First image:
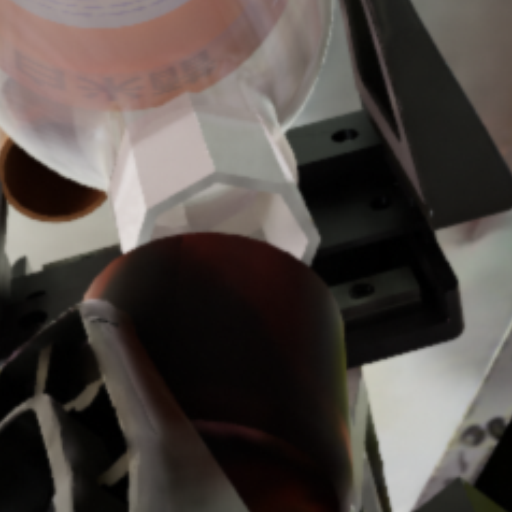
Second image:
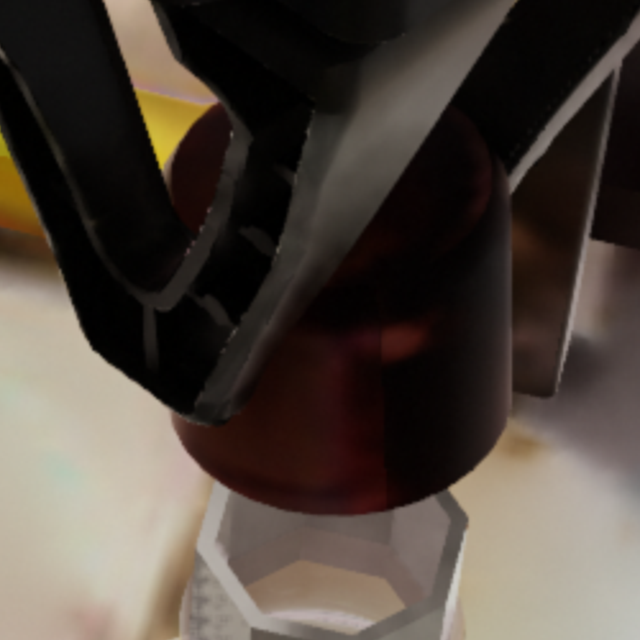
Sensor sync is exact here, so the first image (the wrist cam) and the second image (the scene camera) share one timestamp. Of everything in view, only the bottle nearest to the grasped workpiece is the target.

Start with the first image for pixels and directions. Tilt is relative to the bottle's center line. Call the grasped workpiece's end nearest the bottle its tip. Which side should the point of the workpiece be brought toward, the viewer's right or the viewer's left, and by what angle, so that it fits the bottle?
The viewer's left, 13°
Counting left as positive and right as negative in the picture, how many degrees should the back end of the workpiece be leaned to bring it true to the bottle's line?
-13°
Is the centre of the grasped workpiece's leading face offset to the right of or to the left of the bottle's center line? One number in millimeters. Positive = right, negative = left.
-4
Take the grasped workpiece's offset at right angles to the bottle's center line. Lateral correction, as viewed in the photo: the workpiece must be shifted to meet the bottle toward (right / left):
Right
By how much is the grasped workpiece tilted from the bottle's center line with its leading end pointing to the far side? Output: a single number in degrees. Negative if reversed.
-1
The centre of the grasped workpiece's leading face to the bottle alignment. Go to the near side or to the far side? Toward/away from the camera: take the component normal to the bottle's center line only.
Far side
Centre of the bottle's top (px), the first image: (225, 255)
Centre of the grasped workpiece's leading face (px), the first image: (210, 338)
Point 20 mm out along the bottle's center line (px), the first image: (261, 366)
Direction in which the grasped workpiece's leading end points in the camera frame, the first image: [0.00, -0.61, 0.79]
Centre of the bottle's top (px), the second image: (333, 533)
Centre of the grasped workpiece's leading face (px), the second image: (340, 391)
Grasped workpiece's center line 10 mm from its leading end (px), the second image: (337, 302)
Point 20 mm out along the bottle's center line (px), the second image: (348, 399)
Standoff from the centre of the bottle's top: 15 mm
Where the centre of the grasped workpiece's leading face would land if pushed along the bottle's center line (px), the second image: (329, 488)
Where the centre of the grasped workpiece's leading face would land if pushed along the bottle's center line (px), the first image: (188, 259)
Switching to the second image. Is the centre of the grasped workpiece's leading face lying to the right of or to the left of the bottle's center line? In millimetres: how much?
1 mm left
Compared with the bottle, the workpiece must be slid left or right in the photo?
Right
